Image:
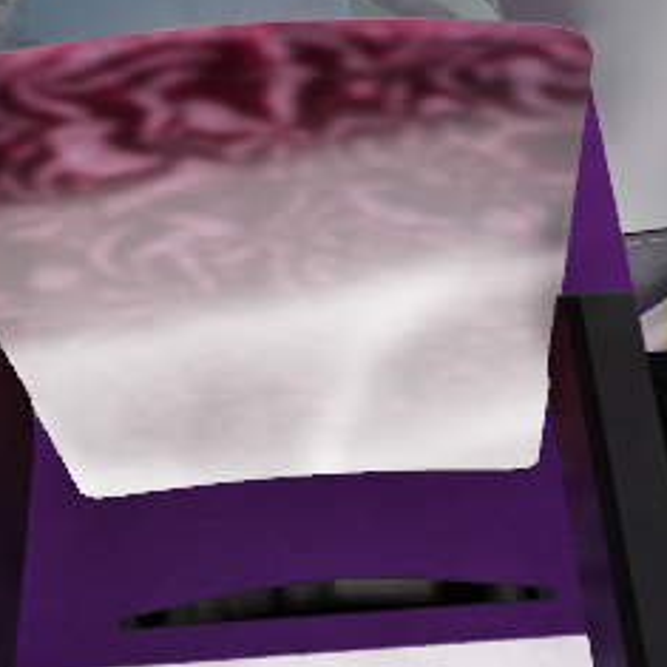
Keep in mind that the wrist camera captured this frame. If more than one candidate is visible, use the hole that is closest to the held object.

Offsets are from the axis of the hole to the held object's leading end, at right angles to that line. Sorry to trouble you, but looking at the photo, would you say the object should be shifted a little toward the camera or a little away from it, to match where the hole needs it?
toward
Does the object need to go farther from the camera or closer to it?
Closer to the camera, by 2.9 mm.
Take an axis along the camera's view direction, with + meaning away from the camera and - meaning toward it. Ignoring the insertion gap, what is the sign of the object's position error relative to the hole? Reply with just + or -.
+
